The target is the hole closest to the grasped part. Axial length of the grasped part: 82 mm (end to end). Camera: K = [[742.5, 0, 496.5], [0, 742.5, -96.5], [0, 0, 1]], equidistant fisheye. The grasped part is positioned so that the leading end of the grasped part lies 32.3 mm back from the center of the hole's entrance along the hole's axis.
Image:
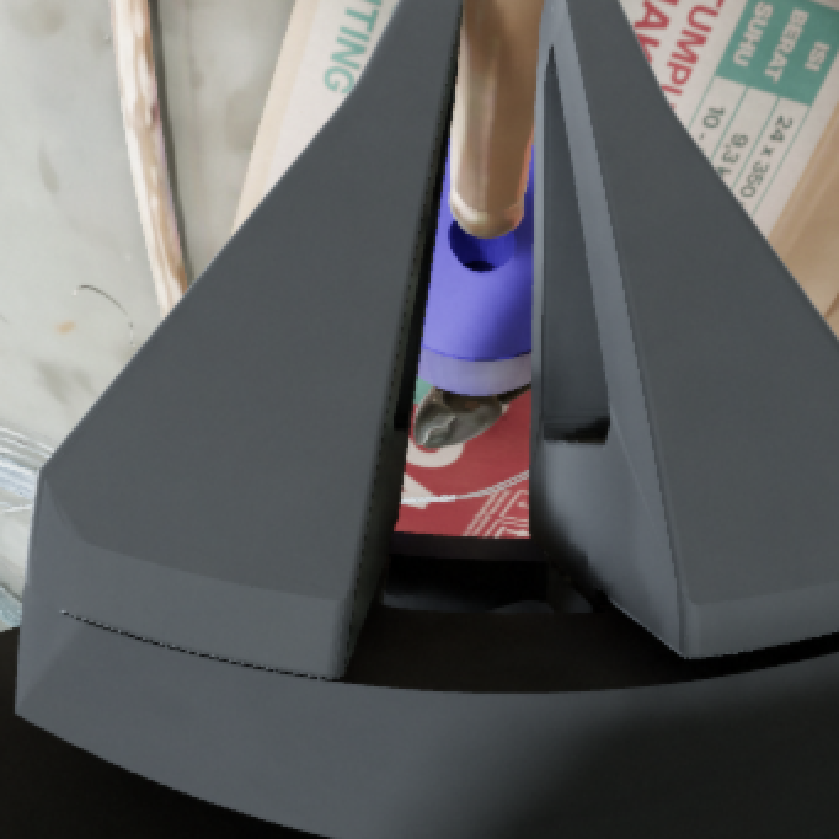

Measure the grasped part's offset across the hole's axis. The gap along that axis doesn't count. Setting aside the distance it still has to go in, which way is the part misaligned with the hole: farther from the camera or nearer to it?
Nearer
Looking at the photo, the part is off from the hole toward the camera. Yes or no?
Yes
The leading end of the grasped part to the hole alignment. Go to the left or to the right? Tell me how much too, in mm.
0.5 mm left
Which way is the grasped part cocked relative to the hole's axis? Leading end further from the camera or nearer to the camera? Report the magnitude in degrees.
9° nearer
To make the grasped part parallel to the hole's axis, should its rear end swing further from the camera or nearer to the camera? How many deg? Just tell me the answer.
9° nearer
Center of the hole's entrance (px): (481, 239)
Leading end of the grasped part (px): (486, 207)
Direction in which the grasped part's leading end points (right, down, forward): [-0.05, 0.82, 0.57]
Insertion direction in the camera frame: [-0.04, 0.72, 0.69]
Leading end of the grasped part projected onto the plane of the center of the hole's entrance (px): (482, 259)
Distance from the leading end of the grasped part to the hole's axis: 5.2 mm
